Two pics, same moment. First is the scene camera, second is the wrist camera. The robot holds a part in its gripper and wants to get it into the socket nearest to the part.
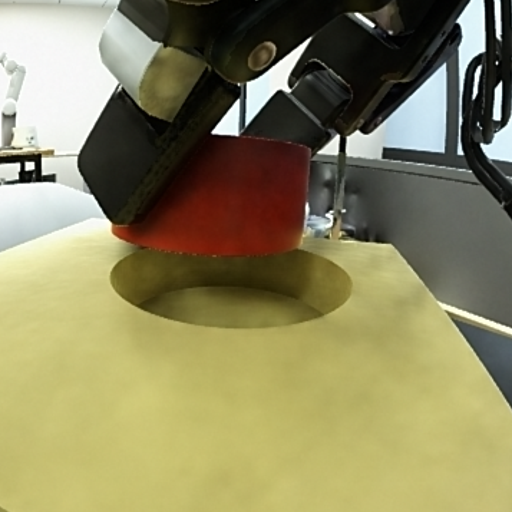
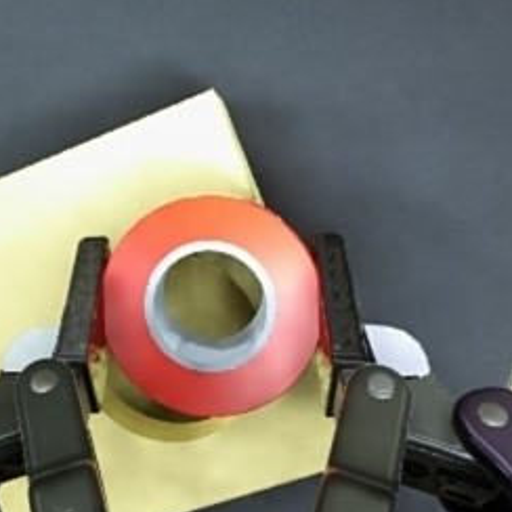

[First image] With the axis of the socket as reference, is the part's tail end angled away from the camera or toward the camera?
away

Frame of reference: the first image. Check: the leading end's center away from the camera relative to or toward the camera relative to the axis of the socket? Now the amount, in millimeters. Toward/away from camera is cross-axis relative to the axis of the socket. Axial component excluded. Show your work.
The first image: leading end at (206, 232), socket at (231, 270)
The second image: leading end at (213, 289), socket at (166, 346)
Let g be the gap along the axis, d the offset away from the first image's camera, and s the offset to the right in the first image
s ≈ -6.4 mm
In the first image it looks 9.9 mm out along the axis: 0.94 g + 0.34 d + 0.01 s = 9.9
In the second image it looks -19.3 mm out along the axis: 0.29 g - 0.89 d + 0.36 s = -19.3
Solving: g = 3.3 mm, d = 20.2 mm
Answer: away, 20.2 mm

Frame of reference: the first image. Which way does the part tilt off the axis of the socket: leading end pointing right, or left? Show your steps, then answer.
Leading end at (206, 232)
20 mm back along its center line: (211, 158)
If it were straight, that would be at (208, 157)
The difference has a component of 3.0 px right
At about 3.8 px/mm, that's 3.0 / 3.8 = 0.8 mm
Its tail end leans asin(0.8 / 20) = 2° that way, so its leading end points left
Answer: left

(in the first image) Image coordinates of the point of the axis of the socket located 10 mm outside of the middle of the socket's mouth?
(233, 225)

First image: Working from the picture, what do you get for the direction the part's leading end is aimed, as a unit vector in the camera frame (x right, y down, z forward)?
[-0.07, 0.98, 0.18]

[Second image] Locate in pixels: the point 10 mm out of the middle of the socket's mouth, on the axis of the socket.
(160, 356)

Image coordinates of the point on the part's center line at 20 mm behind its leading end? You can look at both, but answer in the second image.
(210, 303)

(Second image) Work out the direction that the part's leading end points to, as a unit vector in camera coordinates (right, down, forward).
[0.13, -0.01, 0.99]

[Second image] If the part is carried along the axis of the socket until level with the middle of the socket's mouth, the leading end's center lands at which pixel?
(214, 287)

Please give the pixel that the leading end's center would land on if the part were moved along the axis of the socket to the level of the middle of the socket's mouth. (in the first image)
(206, 244)
